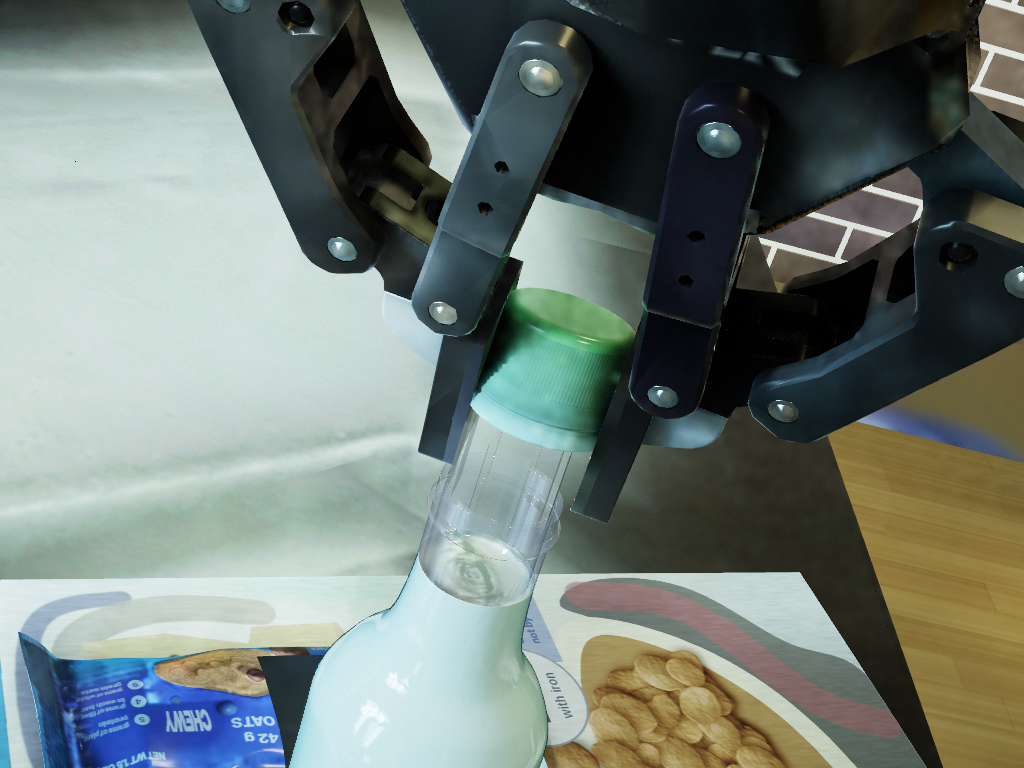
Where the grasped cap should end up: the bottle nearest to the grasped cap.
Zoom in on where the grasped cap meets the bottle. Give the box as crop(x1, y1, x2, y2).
crop(440, 300, 700, 560)
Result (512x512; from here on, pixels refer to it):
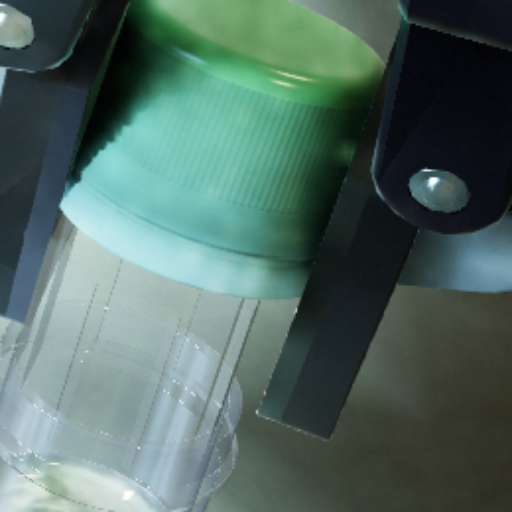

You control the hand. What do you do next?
Tilt the grasped cap's top 10 degrees nearer to the camera, pivoting on its lower end. Shift the grasped cap 1.8 mm to the left. Then guide it straight on.

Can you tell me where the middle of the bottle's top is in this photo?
(161, 254)

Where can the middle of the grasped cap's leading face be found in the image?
(189, 233)

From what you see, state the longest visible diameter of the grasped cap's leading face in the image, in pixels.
285 px

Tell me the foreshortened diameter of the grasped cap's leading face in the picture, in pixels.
99 px

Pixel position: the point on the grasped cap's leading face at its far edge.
(204, 188)

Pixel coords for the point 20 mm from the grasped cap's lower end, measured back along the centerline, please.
(261, 32)

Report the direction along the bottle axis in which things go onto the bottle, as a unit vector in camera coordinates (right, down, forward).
[-0.27, 0.83, 0.49]

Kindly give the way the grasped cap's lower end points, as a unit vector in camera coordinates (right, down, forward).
[-0.31, 0.89, 0.33]

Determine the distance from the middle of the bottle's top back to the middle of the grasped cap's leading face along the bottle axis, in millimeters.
2.6 mm

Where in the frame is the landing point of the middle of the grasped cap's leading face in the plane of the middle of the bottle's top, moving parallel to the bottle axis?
(181, 257)
